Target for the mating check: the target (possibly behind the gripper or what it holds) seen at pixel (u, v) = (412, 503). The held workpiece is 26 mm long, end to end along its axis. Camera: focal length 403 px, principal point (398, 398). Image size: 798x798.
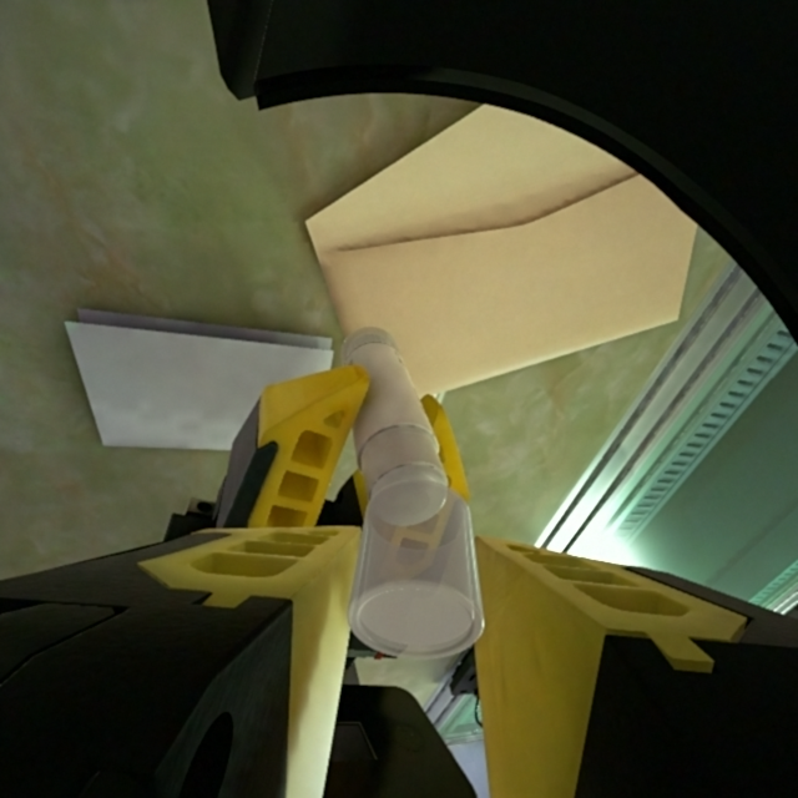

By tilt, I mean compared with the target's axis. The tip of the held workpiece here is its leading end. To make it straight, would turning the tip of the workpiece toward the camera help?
Yes
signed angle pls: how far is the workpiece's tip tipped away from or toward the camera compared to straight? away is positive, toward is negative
+6°
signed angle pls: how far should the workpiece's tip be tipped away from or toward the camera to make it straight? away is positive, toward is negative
-6°
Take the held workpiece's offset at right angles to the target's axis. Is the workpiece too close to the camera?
Yes.
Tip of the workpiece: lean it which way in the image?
Left
